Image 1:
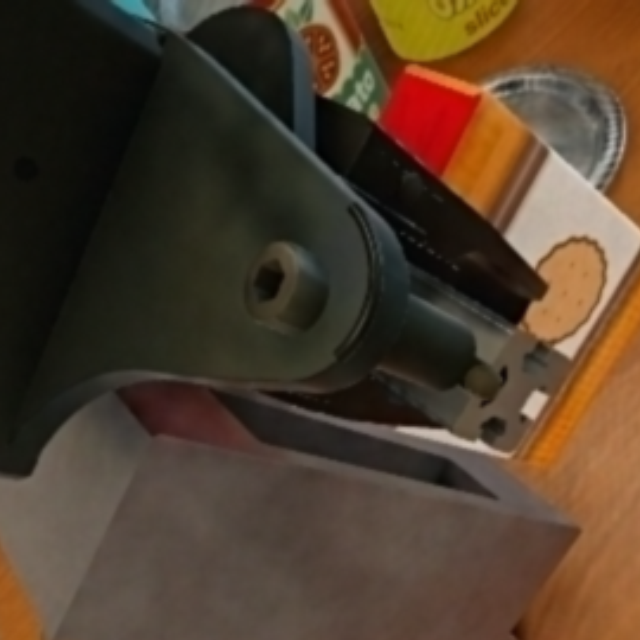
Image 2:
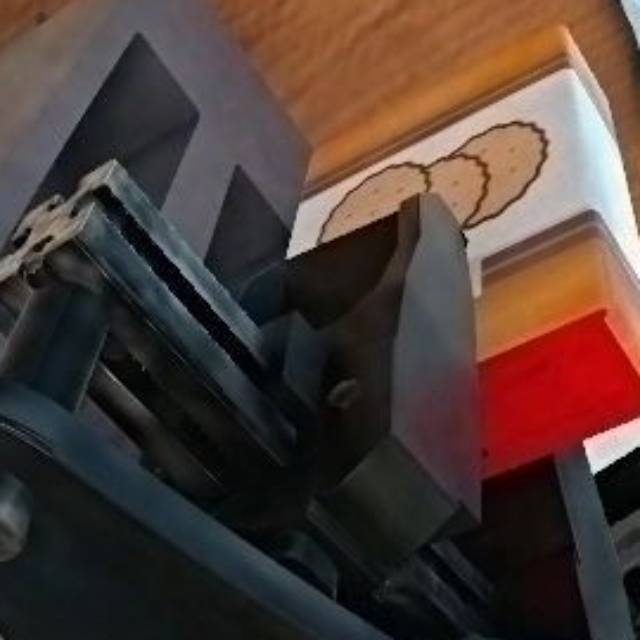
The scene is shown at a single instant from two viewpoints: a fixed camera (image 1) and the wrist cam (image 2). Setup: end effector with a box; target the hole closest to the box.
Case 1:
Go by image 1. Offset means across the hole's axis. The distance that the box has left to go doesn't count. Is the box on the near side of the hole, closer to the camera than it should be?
Yes
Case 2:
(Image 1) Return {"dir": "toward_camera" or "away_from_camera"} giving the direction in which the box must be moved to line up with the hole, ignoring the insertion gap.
{"dir": "away_from_camera"}
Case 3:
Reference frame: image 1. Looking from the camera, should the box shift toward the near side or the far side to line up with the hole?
Far side
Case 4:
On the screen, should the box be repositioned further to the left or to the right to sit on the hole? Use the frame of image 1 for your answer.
It should be repositioned further to the left.
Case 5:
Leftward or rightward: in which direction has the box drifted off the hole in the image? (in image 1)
Rightward
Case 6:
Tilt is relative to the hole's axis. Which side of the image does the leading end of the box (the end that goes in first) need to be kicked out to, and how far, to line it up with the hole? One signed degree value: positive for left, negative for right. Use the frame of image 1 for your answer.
2°
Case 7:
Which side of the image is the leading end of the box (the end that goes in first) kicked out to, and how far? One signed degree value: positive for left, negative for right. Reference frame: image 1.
-2°
